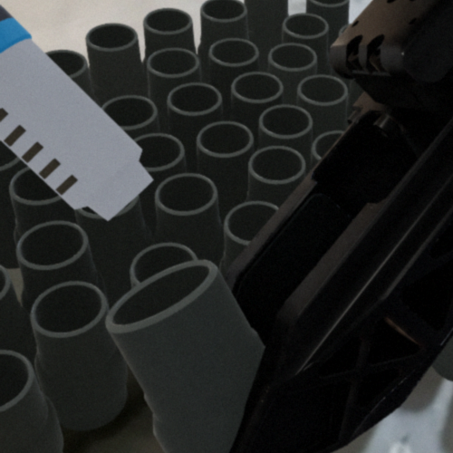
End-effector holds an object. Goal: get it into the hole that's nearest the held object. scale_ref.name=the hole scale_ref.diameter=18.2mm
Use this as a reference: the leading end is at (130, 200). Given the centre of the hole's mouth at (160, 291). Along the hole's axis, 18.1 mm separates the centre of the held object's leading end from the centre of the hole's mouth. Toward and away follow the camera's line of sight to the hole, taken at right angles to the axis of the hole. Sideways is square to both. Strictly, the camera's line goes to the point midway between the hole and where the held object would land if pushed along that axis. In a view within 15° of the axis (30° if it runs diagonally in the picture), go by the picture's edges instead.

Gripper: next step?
Tilt the object's rear end 15° to the right and 12° nearer to the camera, pivoting on its leading end. Move the object 3 mm to the left and 3 mm further from the camera. Then guide it straight in.

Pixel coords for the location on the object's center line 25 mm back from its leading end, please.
(18, 91)

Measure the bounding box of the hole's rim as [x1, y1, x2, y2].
[111, 261, 208, 324]

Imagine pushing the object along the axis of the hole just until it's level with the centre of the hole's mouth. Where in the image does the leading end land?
(181, 286)
